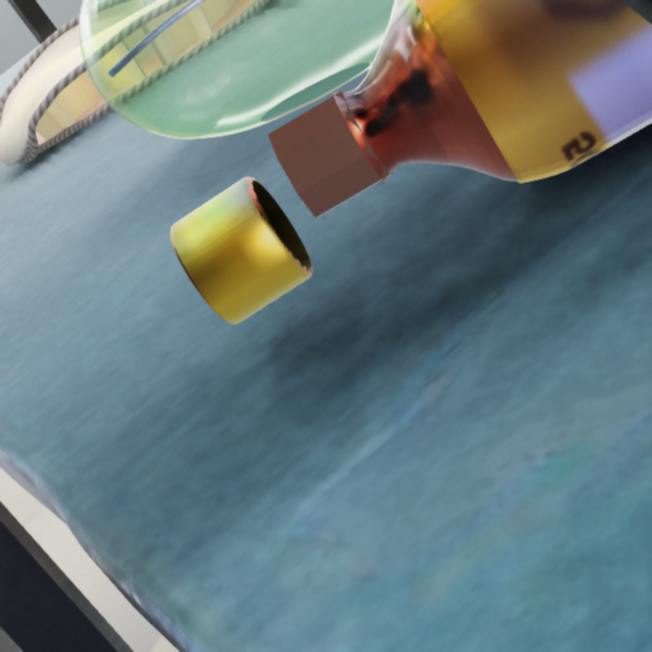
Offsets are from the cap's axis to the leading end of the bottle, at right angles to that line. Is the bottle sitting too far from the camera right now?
No
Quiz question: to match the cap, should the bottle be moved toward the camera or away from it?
Away from it
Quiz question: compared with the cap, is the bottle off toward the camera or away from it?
Toward it
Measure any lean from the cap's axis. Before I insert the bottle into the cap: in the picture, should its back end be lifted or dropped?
Lifted
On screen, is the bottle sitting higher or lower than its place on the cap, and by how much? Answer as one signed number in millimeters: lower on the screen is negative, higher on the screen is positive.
+9 mm
